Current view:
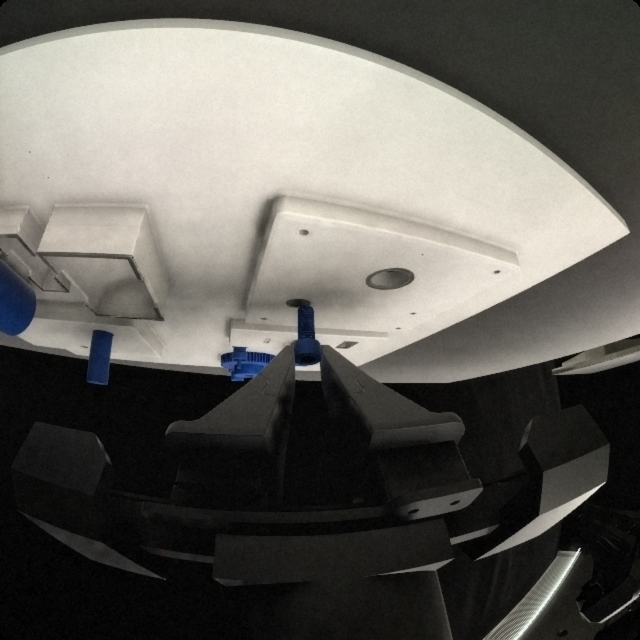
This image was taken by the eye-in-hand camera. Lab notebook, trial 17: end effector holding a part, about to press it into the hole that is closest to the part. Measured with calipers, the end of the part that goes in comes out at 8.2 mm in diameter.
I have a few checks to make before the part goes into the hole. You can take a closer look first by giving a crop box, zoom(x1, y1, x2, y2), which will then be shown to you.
zoom(260, 280, 360, 380)
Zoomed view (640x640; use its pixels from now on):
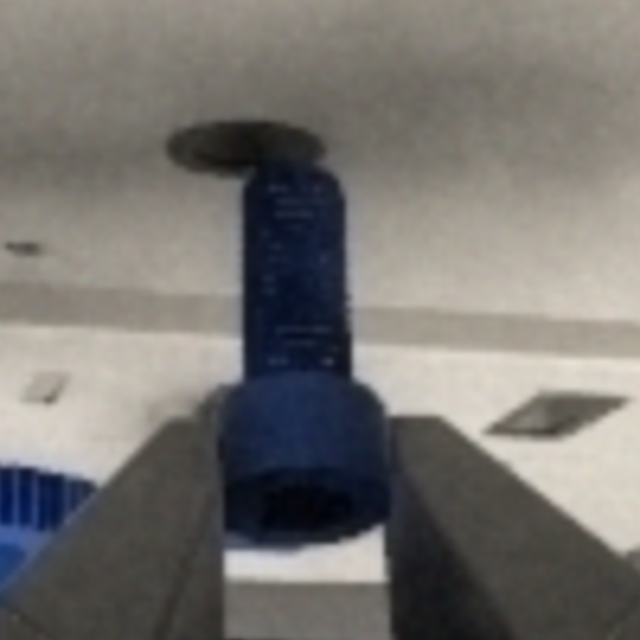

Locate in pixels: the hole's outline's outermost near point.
[244, 129]

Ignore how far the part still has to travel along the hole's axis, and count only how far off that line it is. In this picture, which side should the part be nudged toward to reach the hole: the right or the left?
It should be nudged toward the left.

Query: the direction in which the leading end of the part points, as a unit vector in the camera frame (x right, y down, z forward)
[-0.06, -0.82, 0.57]

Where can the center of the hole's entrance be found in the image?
[245, 150]

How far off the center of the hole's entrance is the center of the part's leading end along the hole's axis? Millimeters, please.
4 mm

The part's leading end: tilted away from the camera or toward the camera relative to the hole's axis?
away

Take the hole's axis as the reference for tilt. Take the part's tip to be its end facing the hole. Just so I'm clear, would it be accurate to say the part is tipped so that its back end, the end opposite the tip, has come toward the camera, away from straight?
Yes

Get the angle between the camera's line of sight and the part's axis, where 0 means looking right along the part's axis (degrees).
53.4°

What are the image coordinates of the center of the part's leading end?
[292, 191]

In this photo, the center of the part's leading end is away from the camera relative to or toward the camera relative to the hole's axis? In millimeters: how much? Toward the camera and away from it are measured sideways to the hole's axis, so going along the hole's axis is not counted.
0 mm

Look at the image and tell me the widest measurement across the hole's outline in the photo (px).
110 px

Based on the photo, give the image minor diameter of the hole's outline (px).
40 px

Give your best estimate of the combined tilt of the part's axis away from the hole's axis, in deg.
16.6°
